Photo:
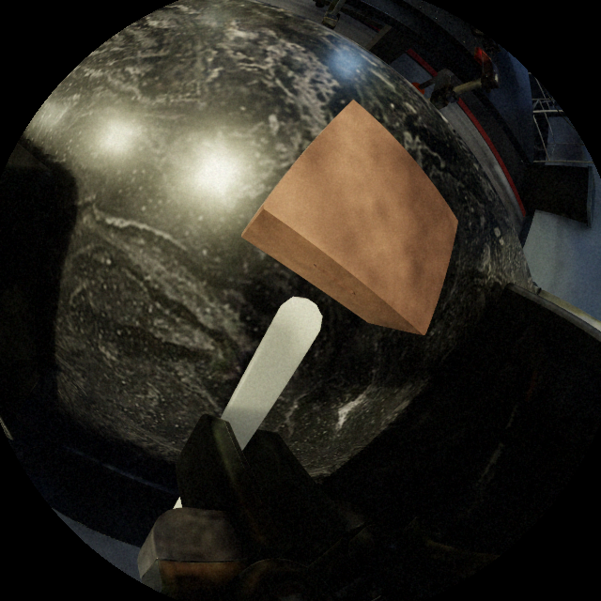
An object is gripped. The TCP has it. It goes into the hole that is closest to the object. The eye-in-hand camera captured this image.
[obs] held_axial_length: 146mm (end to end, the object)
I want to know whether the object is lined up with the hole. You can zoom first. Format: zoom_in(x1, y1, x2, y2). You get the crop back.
zoom_in(170, 220, 410, 460)
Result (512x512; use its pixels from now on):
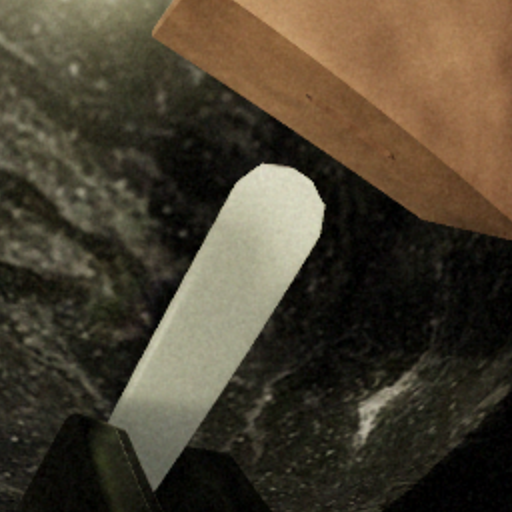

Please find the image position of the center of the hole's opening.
x=354, y=129

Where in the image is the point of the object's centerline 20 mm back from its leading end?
x=219, y=318

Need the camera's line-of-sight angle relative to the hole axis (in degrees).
73

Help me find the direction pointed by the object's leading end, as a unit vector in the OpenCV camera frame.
[0.48, -0.87, 0.14]

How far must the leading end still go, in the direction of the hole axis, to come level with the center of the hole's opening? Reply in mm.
6.4 mm

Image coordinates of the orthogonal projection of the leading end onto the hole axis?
x=328, y=179

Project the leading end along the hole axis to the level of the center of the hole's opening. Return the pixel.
x=323, y=128

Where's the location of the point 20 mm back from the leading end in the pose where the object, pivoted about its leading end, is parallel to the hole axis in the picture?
x=220, y=319

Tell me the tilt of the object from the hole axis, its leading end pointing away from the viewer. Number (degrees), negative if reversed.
0

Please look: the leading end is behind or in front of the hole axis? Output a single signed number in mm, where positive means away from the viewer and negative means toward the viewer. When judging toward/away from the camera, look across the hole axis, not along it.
5.9

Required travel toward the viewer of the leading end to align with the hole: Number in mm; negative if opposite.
5.9
